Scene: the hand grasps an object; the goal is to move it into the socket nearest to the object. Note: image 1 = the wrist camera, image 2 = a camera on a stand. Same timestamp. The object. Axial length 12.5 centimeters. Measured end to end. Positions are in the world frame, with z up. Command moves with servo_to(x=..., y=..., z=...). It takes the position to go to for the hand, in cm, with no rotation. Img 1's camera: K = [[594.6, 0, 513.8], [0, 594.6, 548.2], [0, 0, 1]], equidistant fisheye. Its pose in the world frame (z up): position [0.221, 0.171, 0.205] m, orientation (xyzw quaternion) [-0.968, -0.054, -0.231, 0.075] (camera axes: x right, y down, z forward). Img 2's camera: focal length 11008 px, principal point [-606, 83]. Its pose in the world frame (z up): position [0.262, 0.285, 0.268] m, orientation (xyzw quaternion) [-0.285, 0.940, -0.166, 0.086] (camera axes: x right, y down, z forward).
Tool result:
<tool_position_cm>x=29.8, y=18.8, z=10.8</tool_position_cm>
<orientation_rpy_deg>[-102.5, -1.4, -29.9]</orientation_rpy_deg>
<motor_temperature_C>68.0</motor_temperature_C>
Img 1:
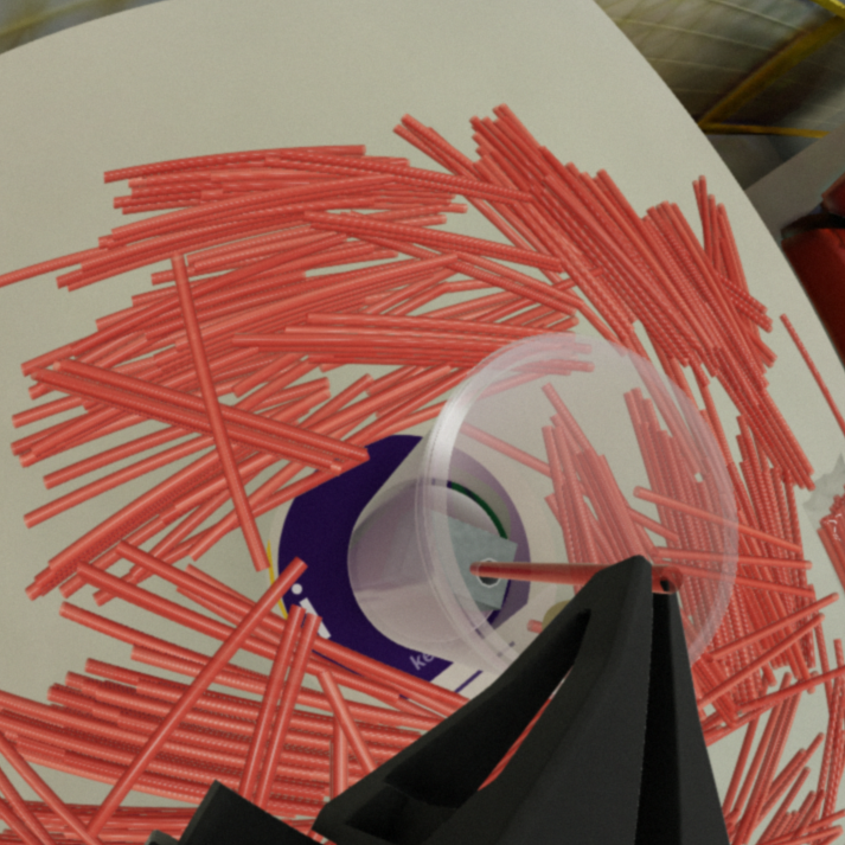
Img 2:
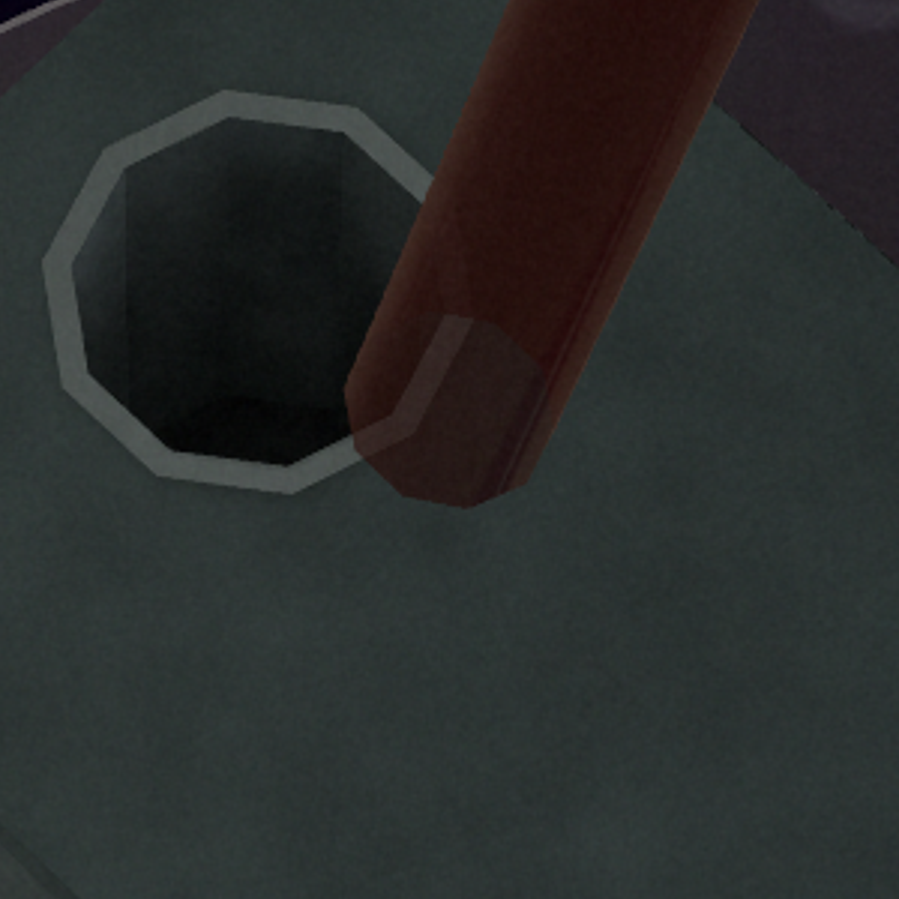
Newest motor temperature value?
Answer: 68.0 C
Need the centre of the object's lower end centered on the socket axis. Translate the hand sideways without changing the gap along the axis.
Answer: servo_to(x=30.4, y=18.7, z=10.8)
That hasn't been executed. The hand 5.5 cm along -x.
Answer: servo_to(x=24.3, y=18.8, z=10.8)
